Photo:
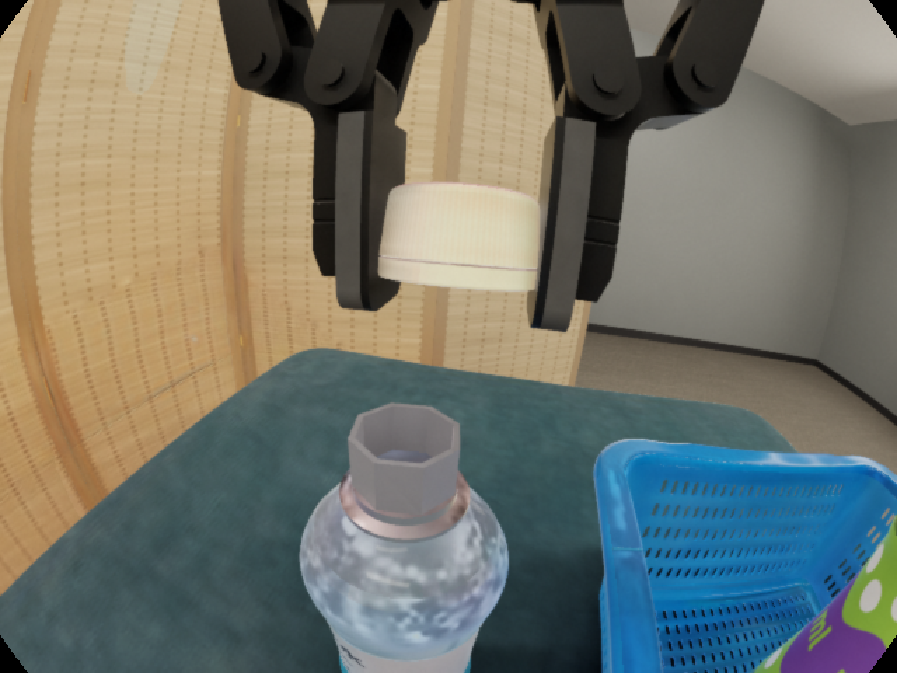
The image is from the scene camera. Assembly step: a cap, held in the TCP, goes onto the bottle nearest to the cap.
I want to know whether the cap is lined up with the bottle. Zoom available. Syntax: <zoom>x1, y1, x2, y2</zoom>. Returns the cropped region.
<zoom>130, 110, 610, 590</zoom>
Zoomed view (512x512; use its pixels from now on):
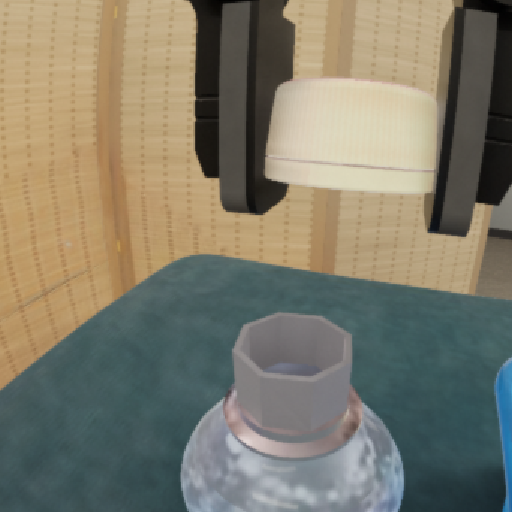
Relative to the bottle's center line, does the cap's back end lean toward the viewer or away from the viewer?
away
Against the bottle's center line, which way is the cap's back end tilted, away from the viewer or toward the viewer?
away
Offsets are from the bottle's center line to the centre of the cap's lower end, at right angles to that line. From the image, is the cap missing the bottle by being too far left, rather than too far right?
No
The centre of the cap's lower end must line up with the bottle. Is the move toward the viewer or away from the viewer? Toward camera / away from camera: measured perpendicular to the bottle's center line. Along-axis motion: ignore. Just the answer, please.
toward
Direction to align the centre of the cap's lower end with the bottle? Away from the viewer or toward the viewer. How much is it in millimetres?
toward, 3.6 mm
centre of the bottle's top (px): (294, 342)
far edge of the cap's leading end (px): (345, 174)
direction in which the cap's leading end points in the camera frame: [-0.08, 0.97, 0.24]
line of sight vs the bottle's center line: 55.3°
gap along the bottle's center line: 33.4 mm
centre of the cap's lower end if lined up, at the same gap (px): (301, 181)
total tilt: 5.8°
